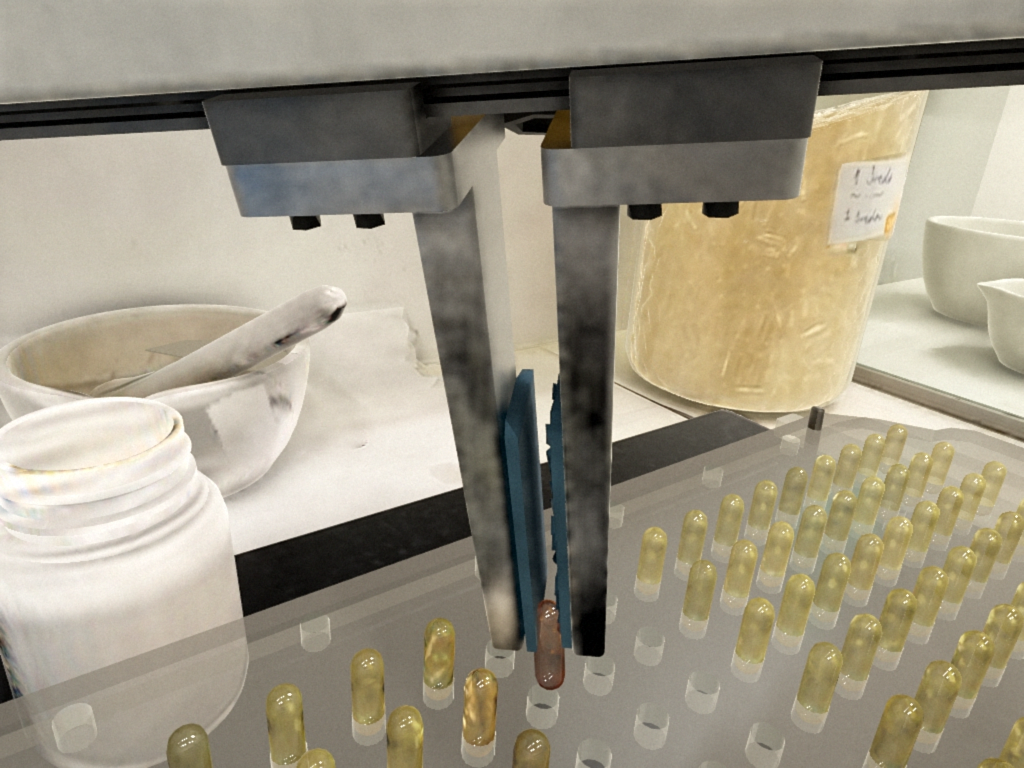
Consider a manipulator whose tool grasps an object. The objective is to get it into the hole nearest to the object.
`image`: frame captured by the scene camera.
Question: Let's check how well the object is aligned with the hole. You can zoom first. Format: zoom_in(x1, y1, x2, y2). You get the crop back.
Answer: zoom_in(460, 550, 650, 740)
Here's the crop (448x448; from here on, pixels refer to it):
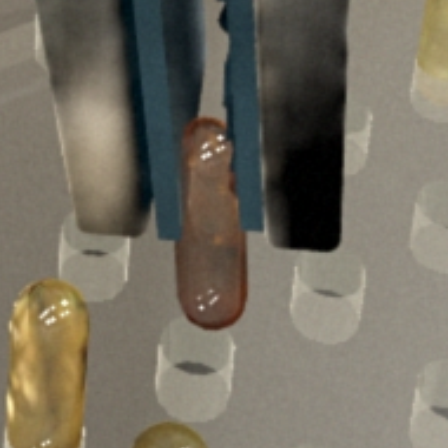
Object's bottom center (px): (213, 322)
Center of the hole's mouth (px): (197, 344)
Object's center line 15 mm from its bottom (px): (207, 170)
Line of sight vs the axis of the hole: 43°
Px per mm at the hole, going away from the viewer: 9.4
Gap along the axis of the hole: 1.8 mm
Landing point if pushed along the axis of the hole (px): (212, 337)
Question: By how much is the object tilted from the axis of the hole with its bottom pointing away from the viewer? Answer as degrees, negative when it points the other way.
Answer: -6
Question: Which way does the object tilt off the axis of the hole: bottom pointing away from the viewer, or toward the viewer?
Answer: Toward
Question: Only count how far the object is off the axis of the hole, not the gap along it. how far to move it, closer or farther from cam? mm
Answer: closer, 0.9 mm
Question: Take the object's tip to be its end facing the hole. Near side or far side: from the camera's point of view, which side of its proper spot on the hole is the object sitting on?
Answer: Far side
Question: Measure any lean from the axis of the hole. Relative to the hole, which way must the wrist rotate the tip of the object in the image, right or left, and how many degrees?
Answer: Left, 7 degrees
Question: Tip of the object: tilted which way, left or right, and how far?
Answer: 7° to the right
